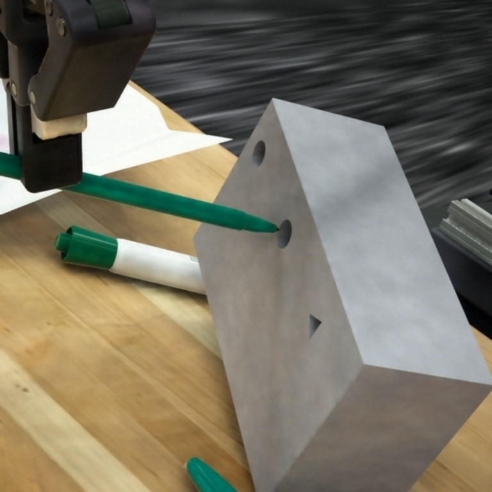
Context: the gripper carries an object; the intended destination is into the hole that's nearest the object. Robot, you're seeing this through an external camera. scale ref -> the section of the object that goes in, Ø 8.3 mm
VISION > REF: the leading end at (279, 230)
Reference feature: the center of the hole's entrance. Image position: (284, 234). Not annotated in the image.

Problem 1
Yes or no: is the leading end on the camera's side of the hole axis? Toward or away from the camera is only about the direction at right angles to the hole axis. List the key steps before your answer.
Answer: Leading end at (279, 230), hole at (284, 234)
Gap along the axis ≈ 0.2 mm
Pushed straight in, it lands at (279, 230)
Its miss has a component of 5.2 px away from the camera
Scale that way ≈ 1.09 px/mm
Offset = 5.2 / 1.09 = 4.8 mm
Answer: No
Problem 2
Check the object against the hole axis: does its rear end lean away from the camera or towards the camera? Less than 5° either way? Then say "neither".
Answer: Towards
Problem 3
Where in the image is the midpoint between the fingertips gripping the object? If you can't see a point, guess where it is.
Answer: (48, 175)
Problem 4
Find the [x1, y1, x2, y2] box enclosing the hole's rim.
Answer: [277, 219, 291, 248]
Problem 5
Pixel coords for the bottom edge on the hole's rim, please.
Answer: (281, 248)
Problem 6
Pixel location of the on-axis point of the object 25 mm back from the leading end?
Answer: (234, 219)
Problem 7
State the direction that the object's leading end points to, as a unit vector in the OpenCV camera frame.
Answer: [0.75, 0.17, 0.64]
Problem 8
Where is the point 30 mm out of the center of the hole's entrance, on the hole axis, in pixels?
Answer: (219, 220)
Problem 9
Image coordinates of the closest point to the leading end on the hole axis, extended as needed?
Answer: (284, 234)
